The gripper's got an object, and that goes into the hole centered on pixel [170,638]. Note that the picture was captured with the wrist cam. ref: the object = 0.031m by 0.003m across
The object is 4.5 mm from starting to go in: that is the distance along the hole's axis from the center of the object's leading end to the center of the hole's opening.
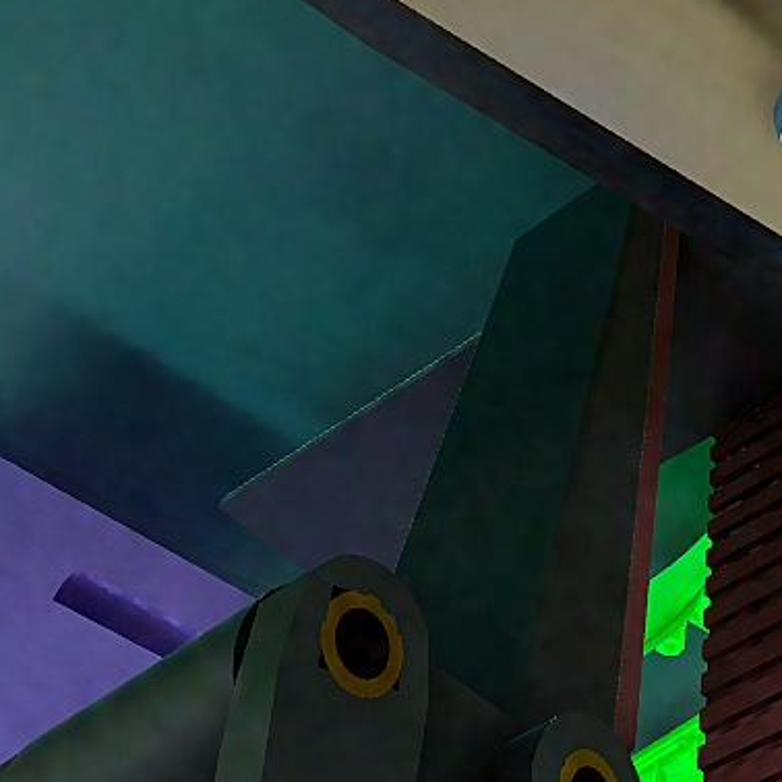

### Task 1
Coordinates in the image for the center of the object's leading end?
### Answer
(302, 558)
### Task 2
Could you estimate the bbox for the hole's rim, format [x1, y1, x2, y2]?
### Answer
[52, 571, 273, 704]
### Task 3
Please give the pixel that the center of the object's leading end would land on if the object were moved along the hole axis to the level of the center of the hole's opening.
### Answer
(287, 566)
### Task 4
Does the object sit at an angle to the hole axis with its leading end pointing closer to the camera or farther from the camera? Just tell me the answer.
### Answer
closer
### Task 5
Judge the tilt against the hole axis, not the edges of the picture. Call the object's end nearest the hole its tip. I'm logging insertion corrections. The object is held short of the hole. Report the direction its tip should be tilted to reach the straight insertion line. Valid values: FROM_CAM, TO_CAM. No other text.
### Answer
FROM_CAM
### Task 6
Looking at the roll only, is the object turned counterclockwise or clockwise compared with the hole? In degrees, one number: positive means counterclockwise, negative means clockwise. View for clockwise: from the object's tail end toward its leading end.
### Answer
-2
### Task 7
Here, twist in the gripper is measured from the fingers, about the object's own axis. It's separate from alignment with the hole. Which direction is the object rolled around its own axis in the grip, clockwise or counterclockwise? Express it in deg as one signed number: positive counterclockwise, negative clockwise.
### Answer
-1
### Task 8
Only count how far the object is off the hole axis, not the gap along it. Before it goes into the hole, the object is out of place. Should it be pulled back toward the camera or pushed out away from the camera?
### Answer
Pulled back
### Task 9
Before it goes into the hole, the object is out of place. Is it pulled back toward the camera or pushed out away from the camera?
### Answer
Pushed out
